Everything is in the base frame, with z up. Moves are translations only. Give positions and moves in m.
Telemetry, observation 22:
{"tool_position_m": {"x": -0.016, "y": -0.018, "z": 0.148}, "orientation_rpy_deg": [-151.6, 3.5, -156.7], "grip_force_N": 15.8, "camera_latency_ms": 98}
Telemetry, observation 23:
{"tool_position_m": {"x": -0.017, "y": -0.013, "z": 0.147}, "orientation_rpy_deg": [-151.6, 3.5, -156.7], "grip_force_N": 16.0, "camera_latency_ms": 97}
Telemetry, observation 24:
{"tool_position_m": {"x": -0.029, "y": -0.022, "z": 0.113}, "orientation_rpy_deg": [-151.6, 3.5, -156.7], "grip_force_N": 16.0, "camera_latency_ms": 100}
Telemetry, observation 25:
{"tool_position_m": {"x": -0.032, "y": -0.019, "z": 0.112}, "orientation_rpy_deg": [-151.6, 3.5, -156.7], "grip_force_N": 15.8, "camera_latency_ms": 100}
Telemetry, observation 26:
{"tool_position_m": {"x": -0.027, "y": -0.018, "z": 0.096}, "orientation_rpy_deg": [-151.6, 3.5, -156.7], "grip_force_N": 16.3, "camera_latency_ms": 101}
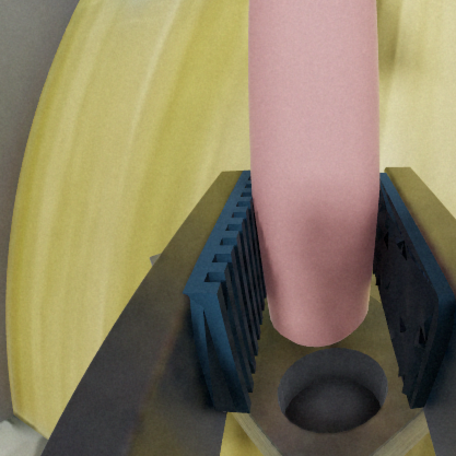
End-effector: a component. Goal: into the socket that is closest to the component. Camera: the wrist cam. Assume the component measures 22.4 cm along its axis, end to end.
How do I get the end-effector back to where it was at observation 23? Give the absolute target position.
{"x": -0.017, "y": -0.013, "z": 0.147}
